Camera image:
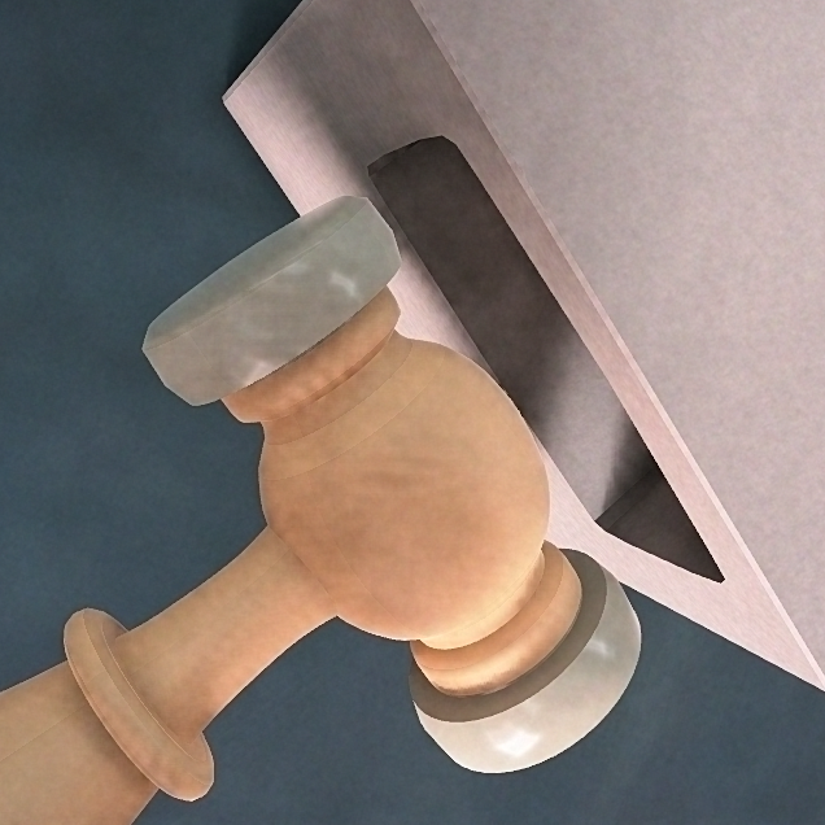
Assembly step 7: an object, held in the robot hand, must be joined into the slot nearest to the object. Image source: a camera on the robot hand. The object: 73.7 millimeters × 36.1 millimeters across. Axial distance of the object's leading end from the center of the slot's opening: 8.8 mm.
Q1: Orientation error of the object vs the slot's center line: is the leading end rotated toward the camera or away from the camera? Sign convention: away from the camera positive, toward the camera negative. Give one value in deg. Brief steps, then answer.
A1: If it were straight, the object would be seen about 73° from end-on
It's seen about 74° from end-on
Its back end leans 74 - 73 = 1° away from the camera, so its leading end points toward the camera
Final answer: -1
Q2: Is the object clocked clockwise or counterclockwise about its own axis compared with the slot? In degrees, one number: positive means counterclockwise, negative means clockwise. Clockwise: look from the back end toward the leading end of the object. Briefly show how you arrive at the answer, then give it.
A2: Across its leading end, its midline runs from (372, 193) to (623, 585)
Matched to the slot, that would run from (371, 194) to (624, 586)
So it's rolled about 1° clockwise
Final answer: -1
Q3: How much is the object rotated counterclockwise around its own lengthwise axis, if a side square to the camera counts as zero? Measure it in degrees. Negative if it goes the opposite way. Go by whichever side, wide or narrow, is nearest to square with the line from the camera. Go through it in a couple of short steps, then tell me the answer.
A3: Across its leading end, its midline runs from (372, 193) to (623, 585)
Square to the camera, that would run from (353, 216) to (668, 602)
So it's rolled about 22° clockwise
Final answer: -22
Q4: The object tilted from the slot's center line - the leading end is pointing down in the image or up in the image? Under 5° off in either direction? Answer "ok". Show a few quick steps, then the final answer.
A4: Leading end at (506, 403)
50 mm back along its center line: (205, 647)
If it were straight, that would be at (207, 650)
The difference has a component of 3.4 px up in the image
At about 8.15 px/mm, that's 3.4 / 8.15 = 0.4 mm
Its back end leans asin(0.4 / 50) = 0° that way
Final answer: ok
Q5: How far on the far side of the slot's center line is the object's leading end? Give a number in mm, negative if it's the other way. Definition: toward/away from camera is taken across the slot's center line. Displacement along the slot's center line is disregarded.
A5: -5.3
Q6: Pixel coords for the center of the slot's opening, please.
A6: (537, 367)
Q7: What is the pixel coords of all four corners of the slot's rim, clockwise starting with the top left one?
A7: (358, 164), (451, 126), (739, 594), (594, 528)
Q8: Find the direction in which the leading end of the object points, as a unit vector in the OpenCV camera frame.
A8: [0.77, -0.58, 0.27]
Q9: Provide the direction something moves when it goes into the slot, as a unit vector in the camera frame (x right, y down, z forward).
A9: [0.76, -0.59, 0.27]
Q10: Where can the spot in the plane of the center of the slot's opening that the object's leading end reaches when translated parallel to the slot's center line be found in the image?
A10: (552, 365)
